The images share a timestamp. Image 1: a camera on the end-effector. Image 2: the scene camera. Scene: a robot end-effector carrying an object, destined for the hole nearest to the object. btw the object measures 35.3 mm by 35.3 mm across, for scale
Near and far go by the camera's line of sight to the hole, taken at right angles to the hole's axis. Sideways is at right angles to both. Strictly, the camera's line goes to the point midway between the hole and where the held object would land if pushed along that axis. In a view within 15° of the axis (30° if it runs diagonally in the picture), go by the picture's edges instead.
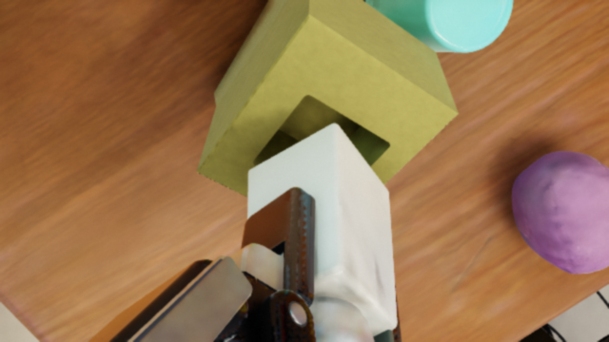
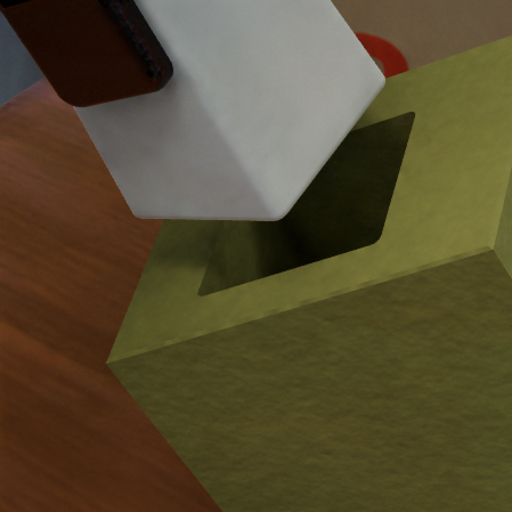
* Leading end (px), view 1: (319, 180)
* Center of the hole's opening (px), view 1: (320, 154)
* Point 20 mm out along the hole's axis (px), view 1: (320, 191)
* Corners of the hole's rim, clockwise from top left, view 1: (306, 93), (392, 144), (331, 205), (251, 163)
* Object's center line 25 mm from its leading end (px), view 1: (320, 232)
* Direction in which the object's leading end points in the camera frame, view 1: [0.01, -0.61, 0.79]
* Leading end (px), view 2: (262, 151)
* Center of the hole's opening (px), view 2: (307, 202)
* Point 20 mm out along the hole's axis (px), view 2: (248, 114)
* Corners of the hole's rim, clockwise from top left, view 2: (244, 166), (417, 109), (379, 242), (195, 298)
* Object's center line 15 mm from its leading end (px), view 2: (218, 83)
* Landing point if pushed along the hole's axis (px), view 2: (299, 207)
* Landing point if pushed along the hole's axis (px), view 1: (319, 157)

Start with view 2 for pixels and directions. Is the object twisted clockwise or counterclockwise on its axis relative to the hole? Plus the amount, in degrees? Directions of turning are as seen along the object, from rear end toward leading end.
21.7 degrees clockwise

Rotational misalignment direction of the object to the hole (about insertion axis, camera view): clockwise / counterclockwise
clockwise

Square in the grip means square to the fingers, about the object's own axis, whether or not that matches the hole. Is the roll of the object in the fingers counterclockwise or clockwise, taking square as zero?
Clockwise

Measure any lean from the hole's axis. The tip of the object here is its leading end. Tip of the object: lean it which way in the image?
Right

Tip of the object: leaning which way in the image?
Left

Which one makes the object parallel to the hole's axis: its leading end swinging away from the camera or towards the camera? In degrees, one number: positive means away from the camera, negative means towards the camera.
-1.3

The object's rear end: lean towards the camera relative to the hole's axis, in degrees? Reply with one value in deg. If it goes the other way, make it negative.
1.3

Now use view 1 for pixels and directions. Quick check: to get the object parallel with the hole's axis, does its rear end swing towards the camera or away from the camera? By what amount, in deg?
1.6 degrees away
